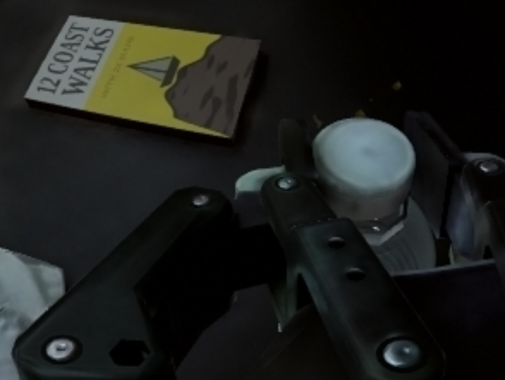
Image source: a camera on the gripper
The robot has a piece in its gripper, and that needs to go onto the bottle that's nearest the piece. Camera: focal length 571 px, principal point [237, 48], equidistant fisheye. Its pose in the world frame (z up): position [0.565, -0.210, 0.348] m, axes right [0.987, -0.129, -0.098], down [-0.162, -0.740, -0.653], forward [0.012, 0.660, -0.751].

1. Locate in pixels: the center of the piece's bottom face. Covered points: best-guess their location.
[359, 180]
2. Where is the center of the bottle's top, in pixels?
[369, 197]
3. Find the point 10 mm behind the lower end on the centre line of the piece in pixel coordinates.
[362, 156]
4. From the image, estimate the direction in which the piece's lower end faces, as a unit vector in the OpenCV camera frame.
[0.05, 0.80, 0.60]
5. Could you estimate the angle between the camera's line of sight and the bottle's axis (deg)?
26°
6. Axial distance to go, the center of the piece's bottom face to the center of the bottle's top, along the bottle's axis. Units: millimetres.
3.6 mm
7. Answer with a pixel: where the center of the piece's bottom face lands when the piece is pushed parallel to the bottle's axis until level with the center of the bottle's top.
[358, 185]
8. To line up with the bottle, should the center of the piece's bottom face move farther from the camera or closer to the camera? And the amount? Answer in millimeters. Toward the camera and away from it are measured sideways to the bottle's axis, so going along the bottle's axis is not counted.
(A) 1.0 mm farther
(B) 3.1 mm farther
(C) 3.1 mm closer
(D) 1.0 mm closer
C
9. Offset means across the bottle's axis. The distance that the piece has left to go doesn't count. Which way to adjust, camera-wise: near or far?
Near.
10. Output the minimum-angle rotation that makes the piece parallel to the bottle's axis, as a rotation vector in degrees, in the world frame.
[12, -4, 0]
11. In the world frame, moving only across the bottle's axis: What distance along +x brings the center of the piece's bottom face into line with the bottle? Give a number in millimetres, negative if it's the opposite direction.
2.4
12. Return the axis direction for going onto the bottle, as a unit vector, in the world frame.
[0.00, 0.00, -1.00]
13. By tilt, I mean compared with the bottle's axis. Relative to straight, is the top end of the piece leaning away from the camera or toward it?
It leans 13 degrees away from the camera.
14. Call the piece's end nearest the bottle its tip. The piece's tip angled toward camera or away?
toward
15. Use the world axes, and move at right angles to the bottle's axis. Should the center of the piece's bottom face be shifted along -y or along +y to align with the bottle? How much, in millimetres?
-y, 4.5 mm
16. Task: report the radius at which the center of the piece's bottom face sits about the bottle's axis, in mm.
5.1 mm
